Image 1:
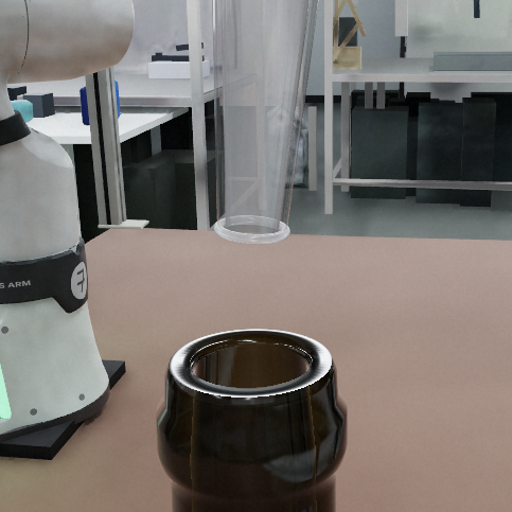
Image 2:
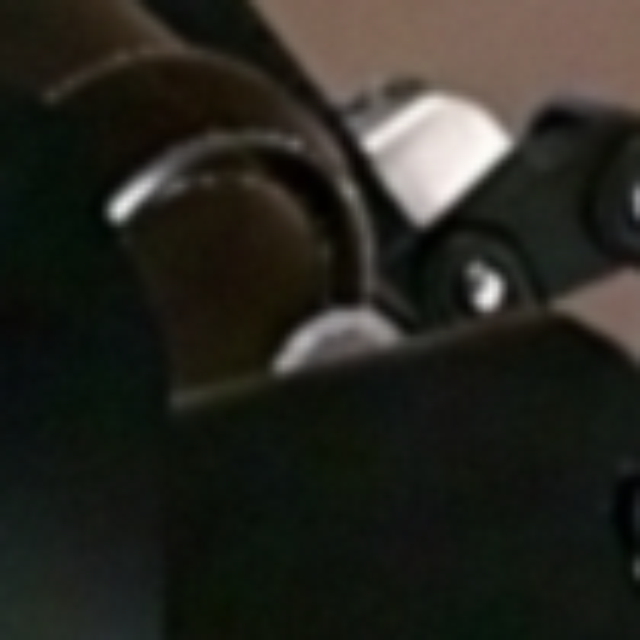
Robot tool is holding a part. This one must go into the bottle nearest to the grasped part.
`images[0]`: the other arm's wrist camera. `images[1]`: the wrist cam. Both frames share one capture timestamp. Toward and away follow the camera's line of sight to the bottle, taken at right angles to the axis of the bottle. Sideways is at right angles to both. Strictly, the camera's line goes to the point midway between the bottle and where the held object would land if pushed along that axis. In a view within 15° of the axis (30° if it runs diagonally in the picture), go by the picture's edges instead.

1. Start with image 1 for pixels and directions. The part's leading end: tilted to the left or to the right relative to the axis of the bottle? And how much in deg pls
Left, 5°
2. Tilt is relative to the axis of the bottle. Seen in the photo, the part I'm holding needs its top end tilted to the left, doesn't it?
Yes
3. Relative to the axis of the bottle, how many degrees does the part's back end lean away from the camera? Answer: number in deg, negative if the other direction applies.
-2
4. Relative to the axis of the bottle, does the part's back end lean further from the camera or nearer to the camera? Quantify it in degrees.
Nearer, 2°
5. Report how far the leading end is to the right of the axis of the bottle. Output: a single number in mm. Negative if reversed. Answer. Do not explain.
+0.7
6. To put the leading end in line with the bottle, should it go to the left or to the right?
Left
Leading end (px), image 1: [251, 234]
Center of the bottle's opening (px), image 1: [251, 360]
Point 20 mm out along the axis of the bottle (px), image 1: [247, 247]
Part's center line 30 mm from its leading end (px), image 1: [262, 44]
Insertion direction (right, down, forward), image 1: [0.01, 0.96, 0.28]
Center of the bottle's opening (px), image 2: [218, 297]
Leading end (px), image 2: [334, 387]
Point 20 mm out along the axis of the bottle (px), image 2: [315, 383]
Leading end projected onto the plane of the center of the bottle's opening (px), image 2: [226, 291]
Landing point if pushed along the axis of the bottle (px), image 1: [255, 360]
